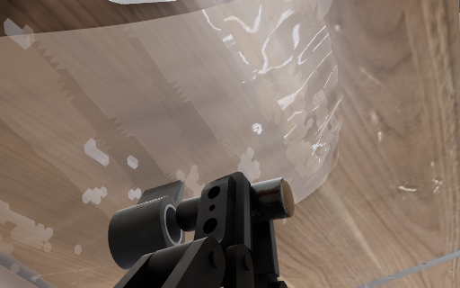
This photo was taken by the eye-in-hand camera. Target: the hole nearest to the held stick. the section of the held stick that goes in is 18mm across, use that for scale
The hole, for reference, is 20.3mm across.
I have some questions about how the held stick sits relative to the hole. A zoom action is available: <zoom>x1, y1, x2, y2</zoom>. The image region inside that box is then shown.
<zoom>150, 138, 300, 288</zoom>
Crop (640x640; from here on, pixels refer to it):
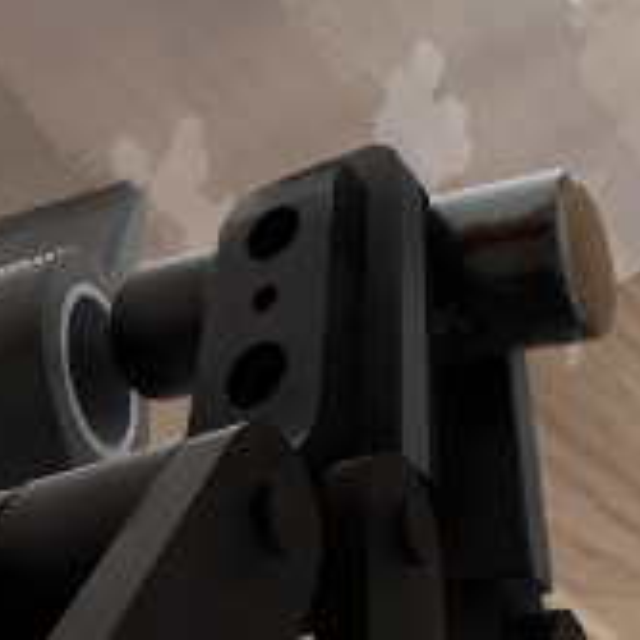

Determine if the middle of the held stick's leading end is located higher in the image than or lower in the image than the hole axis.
higher

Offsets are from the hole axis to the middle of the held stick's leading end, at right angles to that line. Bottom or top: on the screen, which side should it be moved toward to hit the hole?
bottom

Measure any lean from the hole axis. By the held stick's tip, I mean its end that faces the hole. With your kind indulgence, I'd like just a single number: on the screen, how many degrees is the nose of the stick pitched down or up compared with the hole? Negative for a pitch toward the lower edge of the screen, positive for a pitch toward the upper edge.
+4.8°

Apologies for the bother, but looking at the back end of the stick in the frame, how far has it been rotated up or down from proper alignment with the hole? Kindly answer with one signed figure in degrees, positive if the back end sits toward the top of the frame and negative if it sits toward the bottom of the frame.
-4.8°

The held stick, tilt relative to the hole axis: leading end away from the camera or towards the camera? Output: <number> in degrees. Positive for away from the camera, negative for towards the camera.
22.5

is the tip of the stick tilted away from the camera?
yes
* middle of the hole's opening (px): (100, 369)
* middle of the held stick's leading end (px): (152, 332)
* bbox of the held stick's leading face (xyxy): [104, 264, 195, 402]
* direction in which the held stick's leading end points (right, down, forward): [-0.84, 0.28, 0.46]
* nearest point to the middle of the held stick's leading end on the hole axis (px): (158, 352)
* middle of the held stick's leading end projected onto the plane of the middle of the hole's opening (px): (95, 349)
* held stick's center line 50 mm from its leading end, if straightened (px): (509, 226)
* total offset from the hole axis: 2.8 mm
